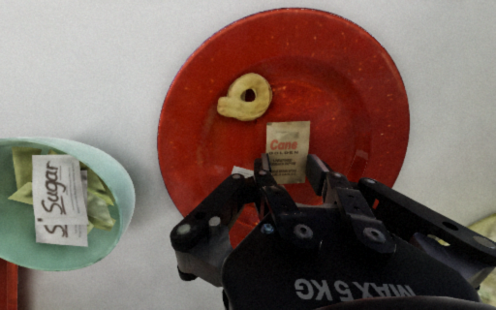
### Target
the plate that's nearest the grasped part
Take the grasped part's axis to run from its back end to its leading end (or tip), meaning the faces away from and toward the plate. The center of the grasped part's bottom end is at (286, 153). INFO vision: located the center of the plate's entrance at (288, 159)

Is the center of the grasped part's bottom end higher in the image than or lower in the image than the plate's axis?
Higher
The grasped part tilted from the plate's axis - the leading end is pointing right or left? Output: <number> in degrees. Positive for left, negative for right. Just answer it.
-8
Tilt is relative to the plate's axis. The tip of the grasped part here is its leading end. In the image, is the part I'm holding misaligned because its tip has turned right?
Yes
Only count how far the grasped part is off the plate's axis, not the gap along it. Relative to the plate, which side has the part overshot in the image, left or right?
Left
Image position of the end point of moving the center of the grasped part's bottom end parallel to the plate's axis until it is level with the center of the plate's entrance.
(283, 151)
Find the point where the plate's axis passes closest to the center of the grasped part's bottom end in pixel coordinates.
(291, 162)
